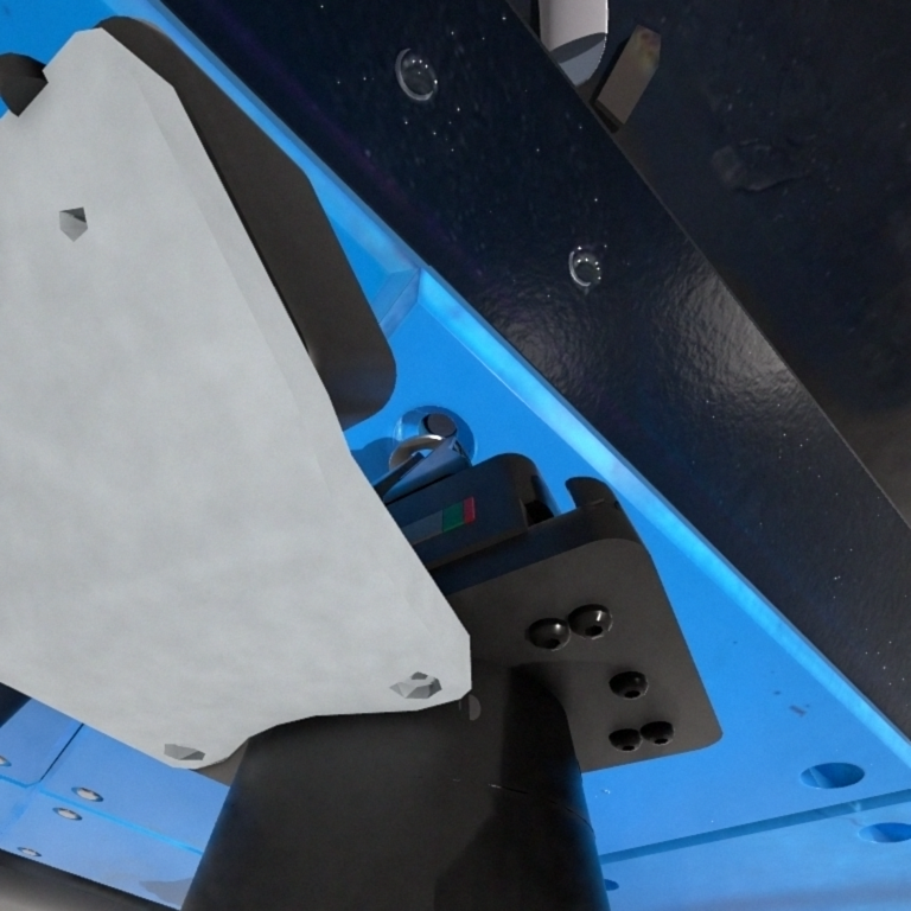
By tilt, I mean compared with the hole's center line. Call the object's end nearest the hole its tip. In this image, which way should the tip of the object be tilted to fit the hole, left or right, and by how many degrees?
Right, 17 degrees
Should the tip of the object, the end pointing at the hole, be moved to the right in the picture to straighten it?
Yes
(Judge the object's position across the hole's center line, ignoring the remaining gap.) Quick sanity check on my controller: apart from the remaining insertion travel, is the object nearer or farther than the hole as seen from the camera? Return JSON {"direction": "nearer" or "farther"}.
{"direction": "nearer"}
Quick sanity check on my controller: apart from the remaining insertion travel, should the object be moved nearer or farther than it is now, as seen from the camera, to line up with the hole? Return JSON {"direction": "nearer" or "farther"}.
{"direction": "farther"}
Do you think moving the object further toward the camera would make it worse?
Yes
